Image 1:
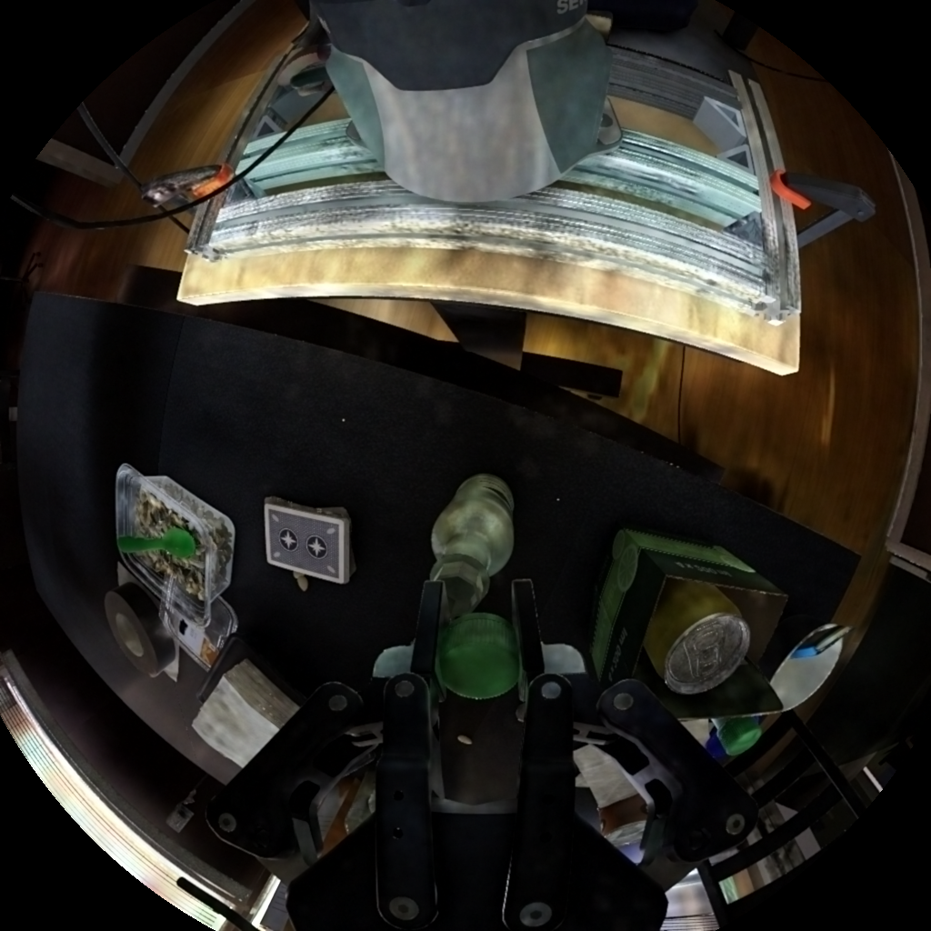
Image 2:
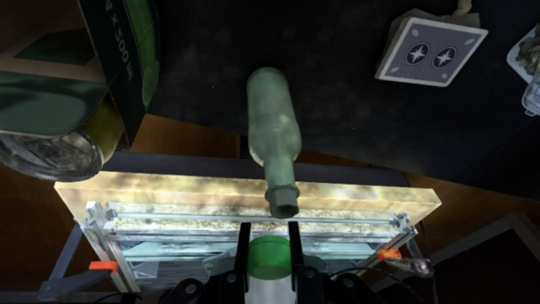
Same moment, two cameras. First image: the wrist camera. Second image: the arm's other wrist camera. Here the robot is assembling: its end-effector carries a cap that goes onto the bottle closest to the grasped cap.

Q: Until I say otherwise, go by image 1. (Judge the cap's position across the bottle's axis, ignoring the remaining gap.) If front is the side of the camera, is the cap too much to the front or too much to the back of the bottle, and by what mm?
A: Too much to the back, 2.1 mm.
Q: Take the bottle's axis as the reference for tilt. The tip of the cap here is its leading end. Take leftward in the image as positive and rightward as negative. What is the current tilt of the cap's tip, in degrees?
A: 4°
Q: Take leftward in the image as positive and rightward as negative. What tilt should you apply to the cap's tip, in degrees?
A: -4°
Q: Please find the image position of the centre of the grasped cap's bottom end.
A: [480, 643]
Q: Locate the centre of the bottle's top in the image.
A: [454, 595]
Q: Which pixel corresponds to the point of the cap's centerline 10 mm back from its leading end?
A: [479, 661]
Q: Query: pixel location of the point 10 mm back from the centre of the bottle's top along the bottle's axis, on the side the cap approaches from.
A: [450, 608]
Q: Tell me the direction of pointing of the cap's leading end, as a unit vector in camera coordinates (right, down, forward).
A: [0.06, -0.18, 0.98]
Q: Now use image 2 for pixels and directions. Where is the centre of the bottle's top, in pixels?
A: [284, 211]
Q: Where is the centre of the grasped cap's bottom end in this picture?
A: [269, 245]
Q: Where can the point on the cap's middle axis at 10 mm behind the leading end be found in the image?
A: [270, 262]
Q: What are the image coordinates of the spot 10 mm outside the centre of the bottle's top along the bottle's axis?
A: [286, 225]
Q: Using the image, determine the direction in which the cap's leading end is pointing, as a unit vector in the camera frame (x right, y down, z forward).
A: [-0.02, -0.70, 0.72]
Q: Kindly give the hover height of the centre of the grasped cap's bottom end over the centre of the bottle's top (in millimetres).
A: 25.0
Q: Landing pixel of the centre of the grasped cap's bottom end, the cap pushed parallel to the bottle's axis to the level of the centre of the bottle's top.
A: [266, 209]
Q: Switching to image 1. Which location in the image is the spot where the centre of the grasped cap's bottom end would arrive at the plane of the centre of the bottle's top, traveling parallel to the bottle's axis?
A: [486, 607]
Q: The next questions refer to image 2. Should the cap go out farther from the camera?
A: Yes
